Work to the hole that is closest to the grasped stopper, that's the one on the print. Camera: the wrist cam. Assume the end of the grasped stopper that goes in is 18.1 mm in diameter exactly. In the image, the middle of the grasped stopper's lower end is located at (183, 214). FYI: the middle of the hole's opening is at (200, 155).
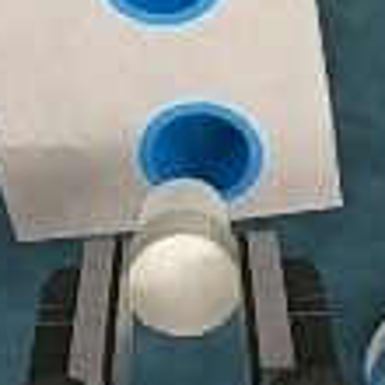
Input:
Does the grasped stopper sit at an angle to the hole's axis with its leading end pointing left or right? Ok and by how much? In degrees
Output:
2° left

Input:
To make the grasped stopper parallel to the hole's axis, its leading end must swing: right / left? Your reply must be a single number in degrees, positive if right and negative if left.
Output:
2

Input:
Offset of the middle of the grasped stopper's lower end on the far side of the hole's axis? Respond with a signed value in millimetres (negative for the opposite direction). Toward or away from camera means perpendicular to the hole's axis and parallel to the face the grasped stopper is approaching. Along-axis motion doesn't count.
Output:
-6.5

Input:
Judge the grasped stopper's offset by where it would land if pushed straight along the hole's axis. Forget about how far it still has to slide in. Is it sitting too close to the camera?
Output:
Yes

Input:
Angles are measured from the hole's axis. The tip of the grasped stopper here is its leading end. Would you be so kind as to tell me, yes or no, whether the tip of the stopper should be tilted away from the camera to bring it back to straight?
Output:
No

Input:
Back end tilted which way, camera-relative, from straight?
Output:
Toward the camera.

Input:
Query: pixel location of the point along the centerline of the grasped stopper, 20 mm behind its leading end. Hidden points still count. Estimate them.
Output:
(183, 261)

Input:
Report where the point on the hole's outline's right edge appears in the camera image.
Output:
(250, 159)

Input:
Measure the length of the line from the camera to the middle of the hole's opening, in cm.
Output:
25.5 cm

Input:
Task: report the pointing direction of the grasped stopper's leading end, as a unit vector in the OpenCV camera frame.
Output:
[-0.01, -0.25, 0.97]

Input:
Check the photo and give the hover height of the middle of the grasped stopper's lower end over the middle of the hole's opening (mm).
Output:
31.0

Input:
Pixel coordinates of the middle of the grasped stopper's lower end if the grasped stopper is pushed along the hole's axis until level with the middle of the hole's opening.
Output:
(191, 130)
